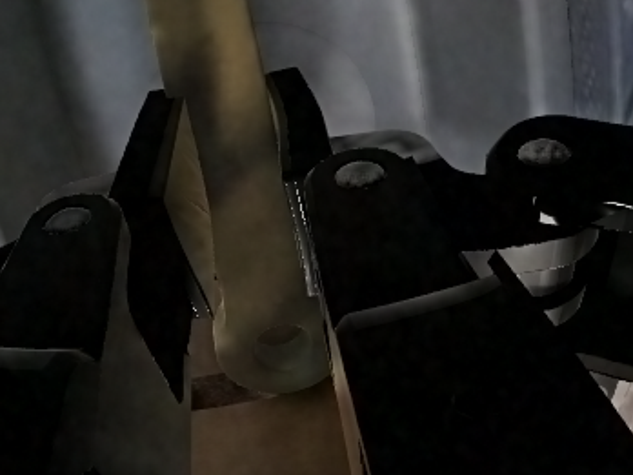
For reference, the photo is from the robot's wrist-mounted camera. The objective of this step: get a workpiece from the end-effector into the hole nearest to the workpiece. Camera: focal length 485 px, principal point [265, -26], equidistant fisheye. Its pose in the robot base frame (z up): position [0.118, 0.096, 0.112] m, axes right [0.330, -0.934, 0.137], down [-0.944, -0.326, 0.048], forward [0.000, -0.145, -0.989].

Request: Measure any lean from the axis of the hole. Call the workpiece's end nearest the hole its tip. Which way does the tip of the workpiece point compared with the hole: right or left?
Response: Left
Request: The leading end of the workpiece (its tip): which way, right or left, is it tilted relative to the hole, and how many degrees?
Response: Left, 3°
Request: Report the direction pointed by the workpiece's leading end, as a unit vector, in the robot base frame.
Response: [-0.85, -0.50, 0.14]
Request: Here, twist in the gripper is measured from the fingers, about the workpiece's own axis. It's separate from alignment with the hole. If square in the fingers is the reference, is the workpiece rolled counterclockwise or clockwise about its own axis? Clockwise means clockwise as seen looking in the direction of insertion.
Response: counterclockwise
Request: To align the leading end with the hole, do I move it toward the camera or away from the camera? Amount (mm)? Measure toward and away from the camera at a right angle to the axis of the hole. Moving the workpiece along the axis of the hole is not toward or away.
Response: 6 mm away
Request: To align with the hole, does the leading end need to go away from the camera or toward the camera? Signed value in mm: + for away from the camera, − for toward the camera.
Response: 6
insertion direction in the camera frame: [0.22, 0.97, 0.08]
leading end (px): [293, 379]
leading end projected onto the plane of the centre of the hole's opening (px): [295, 384]
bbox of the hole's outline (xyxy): [171, 360, 294, 413]
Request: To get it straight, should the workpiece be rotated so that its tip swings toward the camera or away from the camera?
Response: Away from the camera
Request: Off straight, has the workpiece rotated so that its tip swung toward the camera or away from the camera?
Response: Toward the camera
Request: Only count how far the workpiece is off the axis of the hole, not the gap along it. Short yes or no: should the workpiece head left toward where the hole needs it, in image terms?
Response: Yes
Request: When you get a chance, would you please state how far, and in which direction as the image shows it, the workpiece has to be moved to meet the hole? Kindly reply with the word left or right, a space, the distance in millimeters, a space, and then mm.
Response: left 14 mm
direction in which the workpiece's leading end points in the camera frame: [0.21, 0.98, -0.07]
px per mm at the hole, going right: 4.2
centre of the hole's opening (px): [230, 387]
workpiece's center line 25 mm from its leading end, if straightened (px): [269, 309]
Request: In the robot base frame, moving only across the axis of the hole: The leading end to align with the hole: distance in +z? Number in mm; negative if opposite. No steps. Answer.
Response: -3
